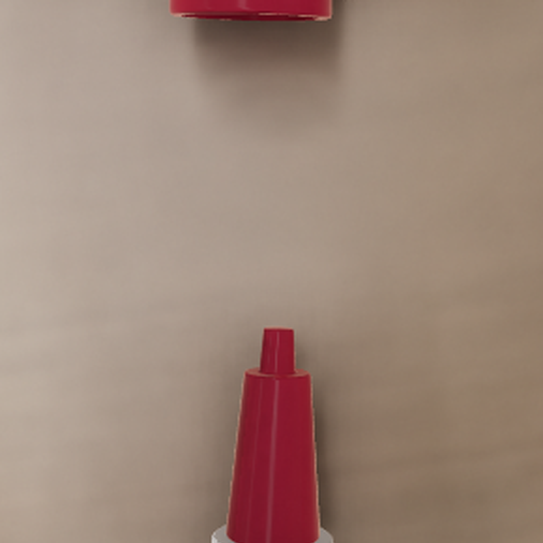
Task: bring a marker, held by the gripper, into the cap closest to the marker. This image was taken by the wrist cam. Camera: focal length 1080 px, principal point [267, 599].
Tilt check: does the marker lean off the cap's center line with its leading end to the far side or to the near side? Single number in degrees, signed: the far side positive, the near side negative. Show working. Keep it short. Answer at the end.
If it were straight, the marker would be seen about 102° from end-on
It's seen about 97° from end-on
Its rear end leans 102 - 97 = 5° to the near side, so its leading end points to the far side
Answer: 5
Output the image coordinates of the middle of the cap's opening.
[250, 17]
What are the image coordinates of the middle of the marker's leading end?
[278, 328]
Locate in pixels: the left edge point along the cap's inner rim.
[180, 15]
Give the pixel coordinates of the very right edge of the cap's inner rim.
[320, 18]
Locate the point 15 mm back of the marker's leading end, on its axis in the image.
[275, 453]
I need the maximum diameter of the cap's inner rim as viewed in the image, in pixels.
139
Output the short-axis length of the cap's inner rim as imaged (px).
7
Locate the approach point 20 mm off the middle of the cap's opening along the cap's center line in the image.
[248, 221]
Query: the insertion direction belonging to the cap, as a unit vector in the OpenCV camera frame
[0.02, -0.90, -0.44]
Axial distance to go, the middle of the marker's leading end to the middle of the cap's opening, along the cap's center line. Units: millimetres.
32.1 mm
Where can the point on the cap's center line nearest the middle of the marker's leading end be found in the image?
[246, 331]
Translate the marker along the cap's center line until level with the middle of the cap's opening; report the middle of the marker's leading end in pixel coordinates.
[286, 18]
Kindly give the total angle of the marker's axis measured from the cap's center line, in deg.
5
